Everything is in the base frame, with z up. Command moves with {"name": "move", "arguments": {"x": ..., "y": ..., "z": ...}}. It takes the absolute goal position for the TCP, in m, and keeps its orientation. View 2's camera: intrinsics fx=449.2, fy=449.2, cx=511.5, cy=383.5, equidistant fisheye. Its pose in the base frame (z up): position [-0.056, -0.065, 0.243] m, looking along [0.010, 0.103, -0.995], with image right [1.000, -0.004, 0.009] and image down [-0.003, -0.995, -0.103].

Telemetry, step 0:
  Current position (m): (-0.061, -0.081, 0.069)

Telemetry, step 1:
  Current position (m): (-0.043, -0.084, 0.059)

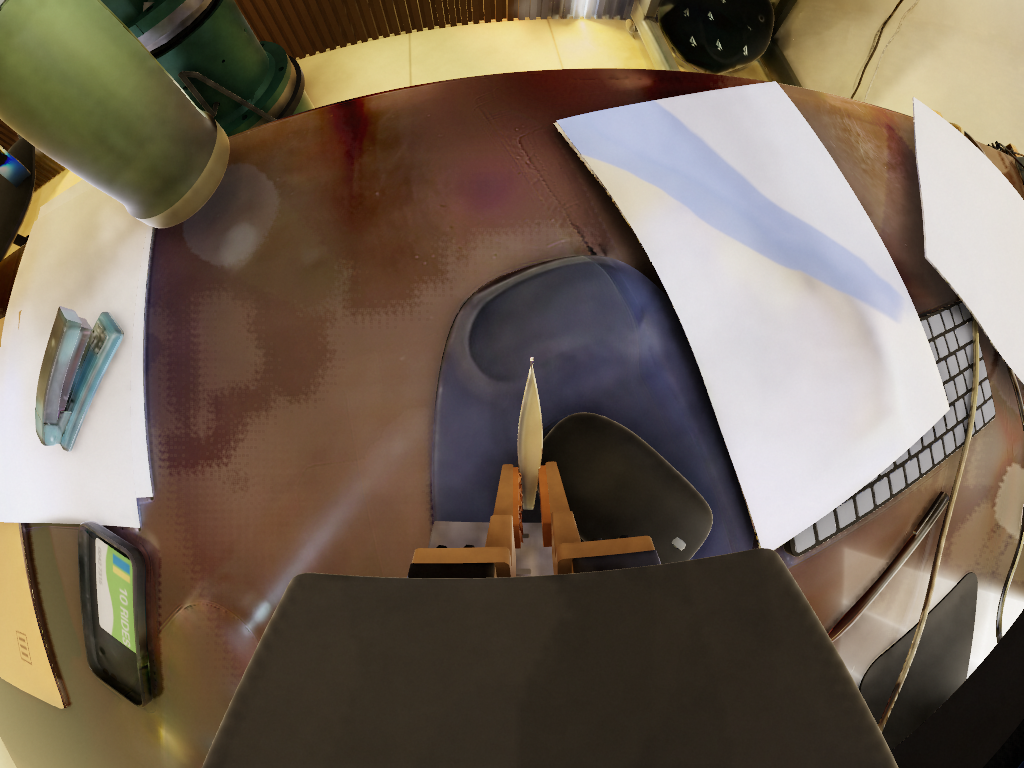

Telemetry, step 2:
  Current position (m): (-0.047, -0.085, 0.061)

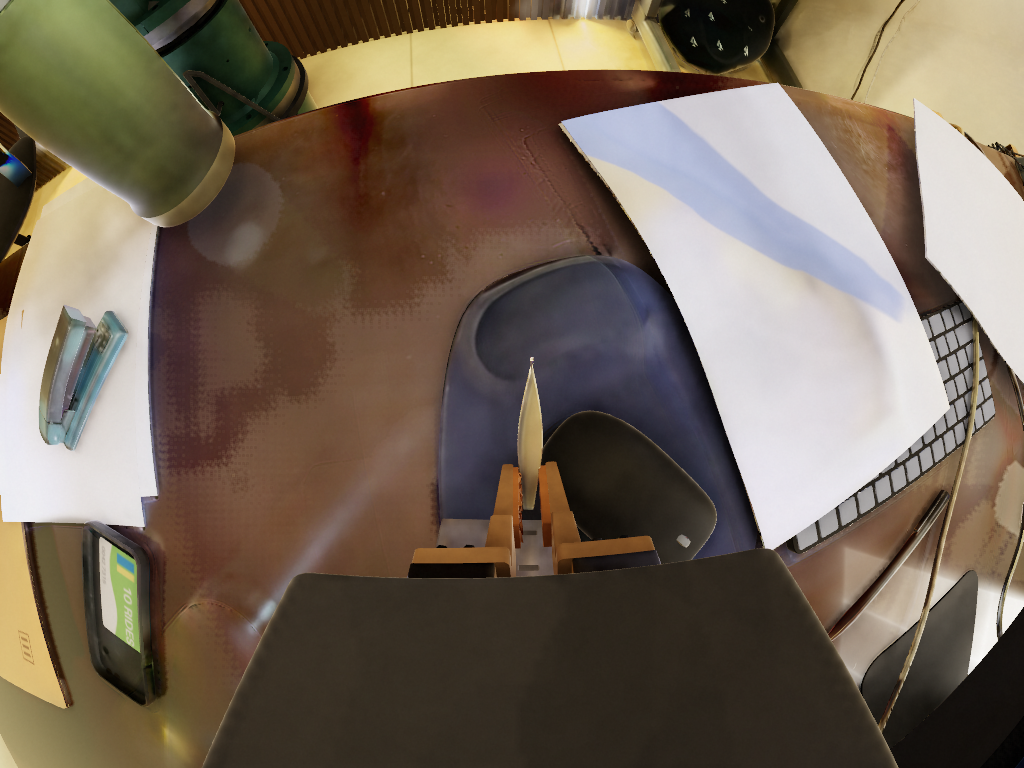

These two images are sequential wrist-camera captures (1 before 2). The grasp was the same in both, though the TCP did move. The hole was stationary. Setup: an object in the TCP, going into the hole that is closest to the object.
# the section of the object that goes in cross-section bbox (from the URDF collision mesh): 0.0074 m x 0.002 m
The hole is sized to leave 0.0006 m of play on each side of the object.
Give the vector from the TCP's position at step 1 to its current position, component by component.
(-0.004, -0.001, 0.002)
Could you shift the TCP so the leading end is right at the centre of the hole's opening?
{"name": "move", "arguments": {"x": -0.047, "y": -0.097, "z": 0.055}}
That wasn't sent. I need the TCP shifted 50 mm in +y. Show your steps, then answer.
Now at (-0.047, -0.085, 0.061)
Move by (0.000, 0.050, 0.000)
x: -0.047 + 0.000 = -0.047
y: -0.085 + 0.050 = -0.035
z: 0.061 + 0.000 = 0.061
So: {"name": "move", "arguments": {"x": -0.047, "y": -0.035, "z": 0.061}}
